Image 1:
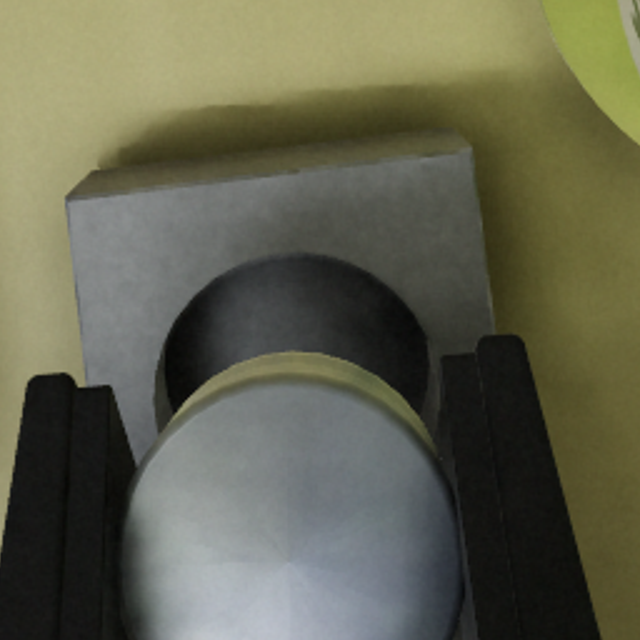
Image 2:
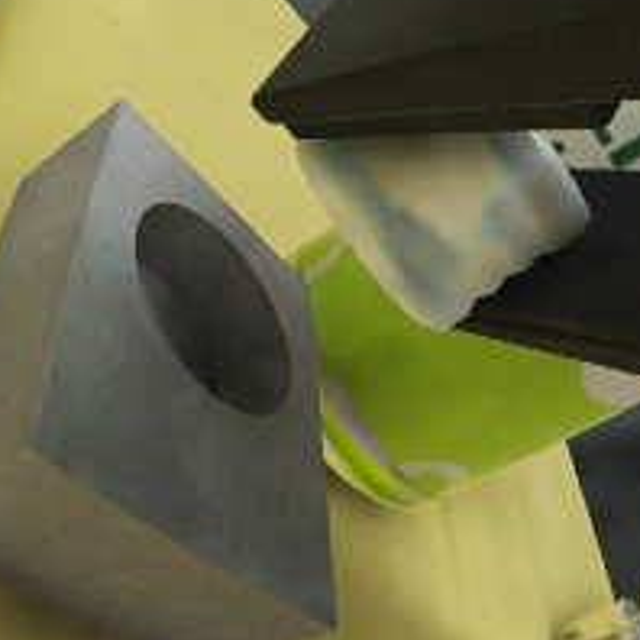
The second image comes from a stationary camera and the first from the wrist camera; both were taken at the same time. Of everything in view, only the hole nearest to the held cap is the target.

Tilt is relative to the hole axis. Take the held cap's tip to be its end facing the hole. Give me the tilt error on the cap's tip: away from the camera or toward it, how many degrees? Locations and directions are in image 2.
Toward the camera, 7.1°
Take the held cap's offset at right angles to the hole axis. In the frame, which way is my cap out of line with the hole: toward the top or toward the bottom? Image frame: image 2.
bottom
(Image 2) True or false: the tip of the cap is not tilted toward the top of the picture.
True
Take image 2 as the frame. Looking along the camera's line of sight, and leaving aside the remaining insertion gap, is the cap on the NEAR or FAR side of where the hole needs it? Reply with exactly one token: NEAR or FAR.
NEAR
